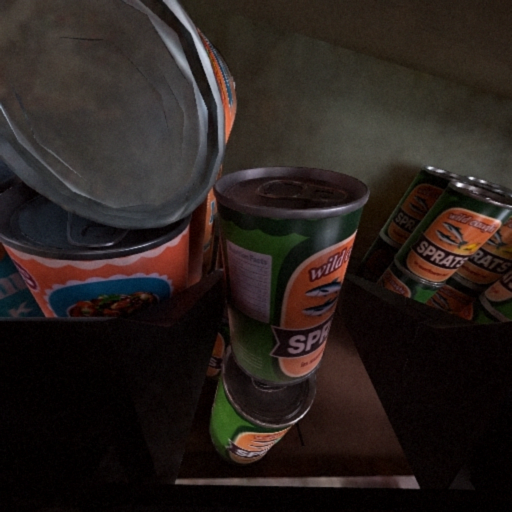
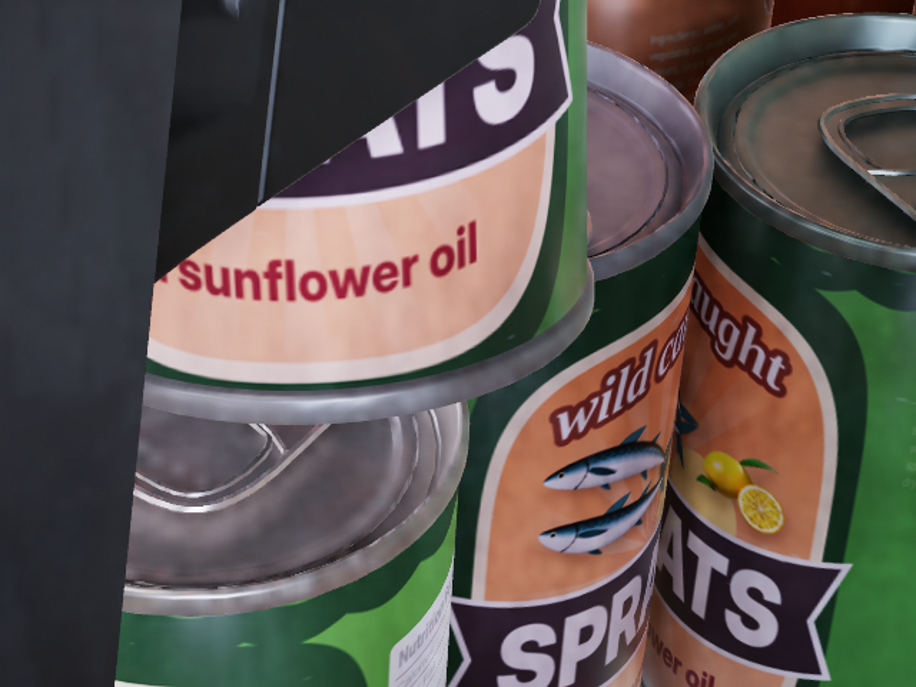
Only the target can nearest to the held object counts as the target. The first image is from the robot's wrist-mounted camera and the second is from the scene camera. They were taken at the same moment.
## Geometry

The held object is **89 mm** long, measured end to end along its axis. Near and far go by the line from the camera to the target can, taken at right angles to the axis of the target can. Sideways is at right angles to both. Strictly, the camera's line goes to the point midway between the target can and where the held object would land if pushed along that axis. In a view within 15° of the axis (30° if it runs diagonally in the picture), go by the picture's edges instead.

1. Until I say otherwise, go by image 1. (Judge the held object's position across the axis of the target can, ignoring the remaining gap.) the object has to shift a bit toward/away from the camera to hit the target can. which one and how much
toward, 12.4 mm
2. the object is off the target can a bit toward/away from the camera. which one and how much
away, 12.4 mm
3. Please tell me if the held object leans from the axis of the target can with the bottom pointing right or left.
right
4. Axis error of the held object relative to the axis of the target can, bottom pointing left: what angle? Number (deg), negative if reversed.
-13
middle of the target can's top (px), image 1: [270, 367]
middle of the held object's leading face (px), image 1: [276, 338]
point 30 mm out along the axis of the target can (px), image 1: [285, 337]
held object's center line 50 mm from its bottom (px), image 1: [281, 269]
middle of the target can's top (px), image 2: [196, 408]
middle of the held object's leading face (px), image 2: [318, 303]
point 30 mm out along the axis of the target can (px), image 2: [191, 148]
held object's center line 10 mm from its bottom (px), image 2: [314, 207]
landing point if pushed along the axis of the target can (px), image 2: [317, 375]
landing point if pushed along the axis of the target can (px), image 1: [272, 346]
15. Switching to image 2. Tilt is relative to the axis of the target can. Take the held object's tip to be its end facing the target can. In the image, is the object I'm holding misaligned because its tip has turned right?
Yes
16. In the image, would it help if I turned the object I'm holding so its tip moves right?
No
